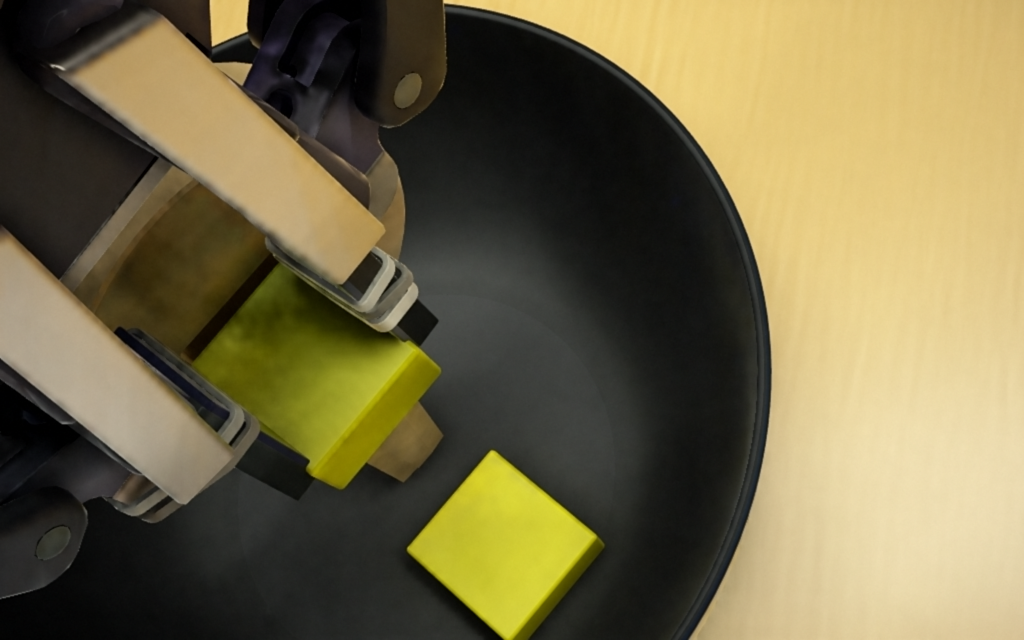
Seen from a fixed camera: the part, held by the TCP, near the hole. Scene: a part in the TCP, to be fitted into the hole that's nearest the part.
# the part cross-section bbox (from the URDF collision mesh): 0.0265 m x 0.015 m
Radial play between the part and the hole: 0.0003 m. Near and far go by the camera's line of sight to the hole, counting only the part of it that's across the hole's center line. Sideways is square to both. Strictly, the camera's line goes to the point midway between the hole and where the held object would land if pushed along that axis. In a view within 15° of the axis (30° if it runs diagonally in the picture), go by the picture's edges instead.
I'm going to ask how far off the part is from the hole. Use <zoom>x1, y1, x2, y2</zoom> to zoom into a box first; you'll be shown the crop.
<zoom>50, 140, 400, 490</zoom>
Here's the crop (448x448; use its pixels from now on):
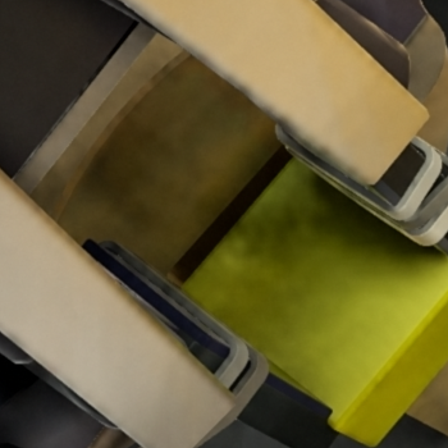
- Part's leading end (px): x=265, y=225
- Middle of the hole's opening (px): x=260, y=220
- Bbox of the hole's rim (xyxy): [164, 120, 350, 315]
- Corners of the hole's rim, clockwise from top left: x=304, y=120, x=350, y=167, x=219, y=315, x=164, y=276
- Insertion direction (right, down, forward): [-0.71, -0.55, 0.44]
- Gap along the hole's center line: 2.2 mm
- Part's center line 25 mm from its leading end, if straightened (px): x=389, y=333
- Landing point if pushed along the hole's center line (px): x=255, y=216
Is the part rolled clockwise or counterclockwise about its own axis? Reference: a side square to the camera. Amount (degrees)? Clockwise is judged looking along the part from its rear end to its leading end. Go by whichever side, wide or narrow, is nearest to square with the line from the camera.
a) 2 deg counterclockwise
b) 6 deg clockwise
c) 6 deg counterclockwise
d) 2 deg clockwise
a
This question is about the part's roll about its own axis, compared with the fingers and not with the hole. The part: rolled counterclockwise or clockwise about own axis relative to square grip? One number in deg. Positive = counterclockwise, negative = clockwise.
0
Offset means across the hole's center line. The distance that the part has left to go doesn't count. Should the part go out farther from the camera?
Yes
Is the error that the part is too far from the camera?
No
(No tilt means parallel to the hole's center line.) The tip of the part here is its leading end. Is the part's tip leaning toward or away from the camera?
It's leaning toward the camera.
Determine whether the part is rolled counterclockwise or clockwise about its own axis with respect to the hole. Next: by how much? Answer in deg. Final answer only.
Counterclockwise, 2 deg
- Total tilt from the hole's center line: 7 deg
